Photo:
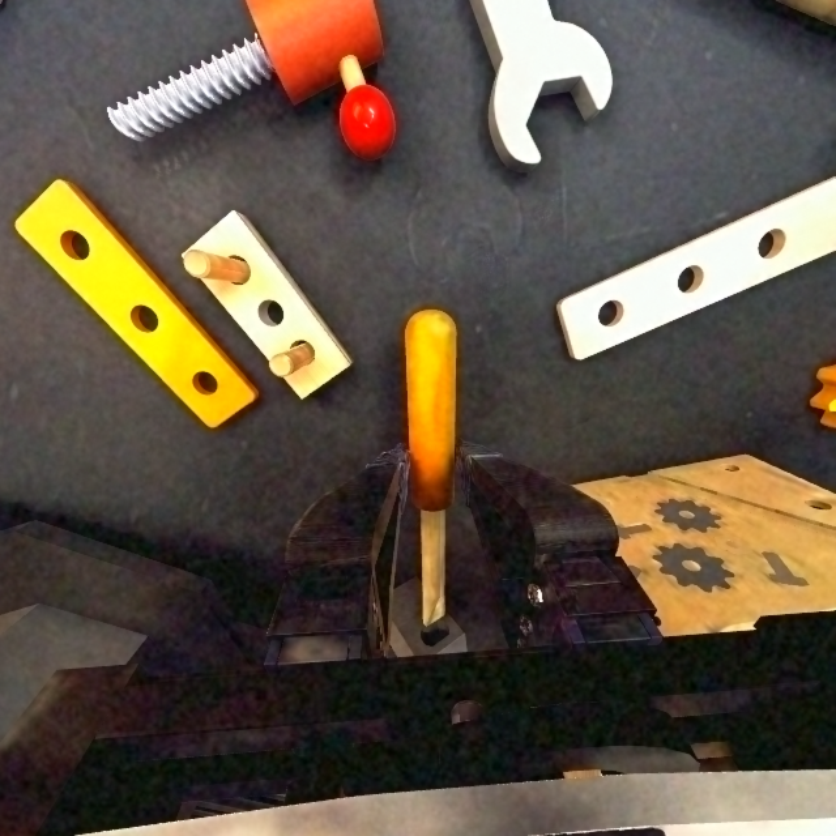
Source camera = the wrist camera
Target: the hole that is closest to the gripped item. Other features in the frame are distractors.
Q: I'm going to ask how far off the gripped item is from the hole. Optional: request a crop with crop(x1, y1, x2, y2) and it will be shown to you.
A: crop(360, 530, 500, 670)
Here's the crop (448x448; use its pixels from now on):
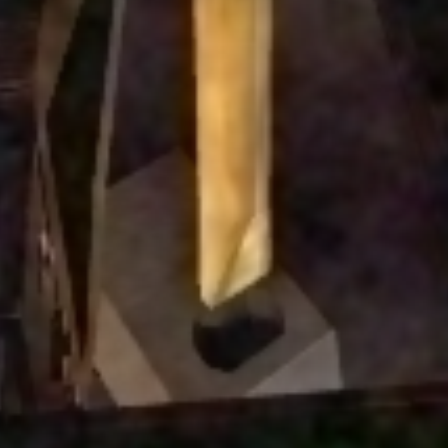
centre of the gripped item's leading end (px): (235, 285)
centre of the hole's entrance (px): (238, 326)
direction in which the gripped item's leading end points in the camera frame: [0.02, 0.94, 0.35]
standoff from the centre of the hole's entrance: 0.8 mm
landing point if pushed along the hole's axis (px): (235, 288)

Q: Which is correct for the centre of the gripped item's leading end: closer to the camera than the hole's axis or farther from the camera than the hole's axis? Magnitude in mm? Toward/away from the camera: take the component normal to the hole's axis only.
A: 6.7 mm farther

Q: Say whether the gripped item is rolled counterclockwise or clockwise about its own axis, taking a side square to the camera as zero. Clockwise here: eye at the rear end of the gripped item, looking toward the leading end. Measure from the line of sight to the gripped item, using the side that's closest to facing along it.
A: counterclockwise

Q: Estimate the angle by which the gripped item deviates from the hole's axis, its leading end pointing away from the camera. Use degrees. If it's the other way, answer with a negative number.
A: 1

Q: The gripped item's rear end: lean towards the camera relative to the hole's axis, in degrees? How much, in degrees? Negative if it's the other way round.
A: 1

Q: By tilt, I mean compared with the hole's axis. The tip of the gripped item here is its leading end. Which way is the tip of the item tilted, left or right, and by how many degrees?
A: Left, 6 degrees

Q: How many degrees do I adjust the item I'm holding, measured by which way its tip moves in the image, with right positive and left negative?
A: 6°
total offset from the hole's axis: 6.8 mm
